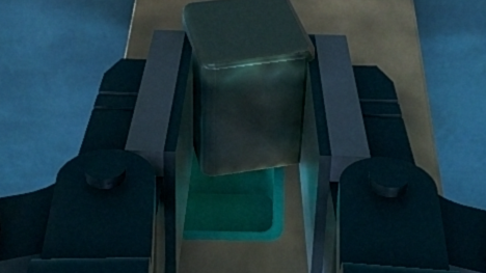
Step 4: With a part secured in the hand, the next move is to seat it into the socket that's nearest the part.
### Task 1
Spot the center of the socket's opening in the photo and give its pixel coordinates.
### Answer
[219, 187]

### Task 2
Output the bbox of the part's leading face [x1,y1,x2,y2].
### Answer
[181, 98, 309, 180]

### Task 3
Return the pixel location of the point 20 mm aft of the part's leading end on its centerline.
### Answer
[246, 40]

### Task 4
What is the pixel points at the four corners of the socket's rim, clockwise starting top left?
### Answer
[171, 145], [274, 147], [272, 232], [161, 229]

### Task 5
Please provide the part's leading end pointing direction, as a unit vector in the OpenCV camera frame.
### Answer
[-0.03, 0.84, 0.54]

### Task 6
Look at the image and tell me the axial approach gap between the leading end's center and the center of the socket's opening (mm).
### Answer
13 mm

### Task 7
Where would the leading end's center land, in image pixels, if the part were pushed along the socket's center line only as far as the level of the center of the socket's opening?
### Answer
[243, 186]

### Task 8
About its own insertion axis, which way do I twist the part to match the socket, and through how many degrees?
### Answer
Clockwise, through 15 degrees.

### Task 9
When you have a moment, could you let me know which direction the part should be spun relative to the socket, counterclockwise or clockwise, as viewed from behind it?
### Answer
Clockwise

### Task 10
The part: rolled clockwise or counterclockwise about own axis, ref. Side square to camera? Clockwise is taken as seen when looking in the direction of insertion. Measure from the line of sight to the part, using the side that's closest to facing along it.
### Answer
counterclockwise

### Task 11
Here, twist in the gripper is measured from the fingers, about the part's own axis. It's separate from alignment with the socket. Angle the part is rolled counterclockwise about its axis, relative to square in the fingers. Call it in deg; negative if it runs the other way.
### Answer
15

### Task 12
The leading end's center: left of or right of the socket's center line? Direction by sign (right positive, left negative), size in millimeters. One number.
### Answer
4

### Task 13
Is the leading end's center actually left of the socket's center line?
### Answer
no

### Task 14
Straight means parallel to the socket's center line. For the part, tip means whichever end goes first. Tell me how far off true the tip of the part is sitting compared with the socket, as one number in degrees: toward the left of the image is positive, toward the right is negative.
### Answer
2°

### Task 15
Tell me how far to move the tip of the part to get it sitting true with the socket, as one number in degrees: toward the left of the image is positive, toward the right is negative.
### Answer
-2°

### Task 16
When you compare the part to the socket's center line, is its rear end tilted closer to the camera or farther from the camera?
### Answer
farther
